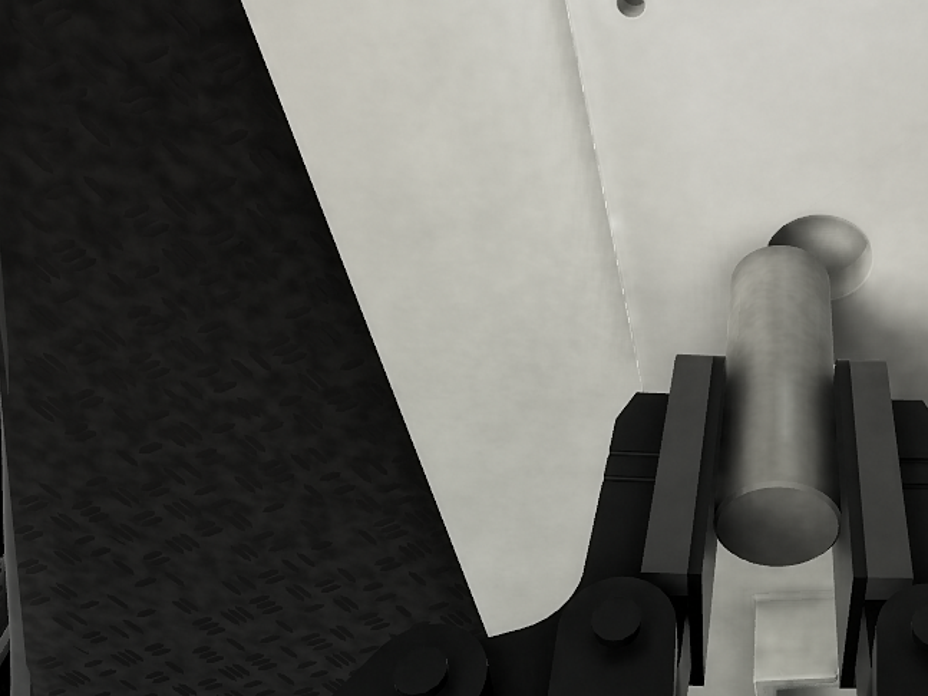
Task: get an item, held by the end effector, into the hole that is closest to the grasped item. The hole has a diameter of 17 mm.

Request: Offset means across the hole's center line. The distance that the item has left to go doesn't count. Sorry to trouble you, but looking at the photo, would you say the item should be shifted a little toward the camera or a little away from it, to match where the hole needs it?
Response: toward
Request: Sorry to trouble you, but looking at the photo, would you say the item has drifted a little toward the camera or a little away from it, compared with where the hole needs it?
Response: away
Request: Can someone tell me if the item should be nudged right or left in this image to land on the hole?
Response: It should be nudged right.
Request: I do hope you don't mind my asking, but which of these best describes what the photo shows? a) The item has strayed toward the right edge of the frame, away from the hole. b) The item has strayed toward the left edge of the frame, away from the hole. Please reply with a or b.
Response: b
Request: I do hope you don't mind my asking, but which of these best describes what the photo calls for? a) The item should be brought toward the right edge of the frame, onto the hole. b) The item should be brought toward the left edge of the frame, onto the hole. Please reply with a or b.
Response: a
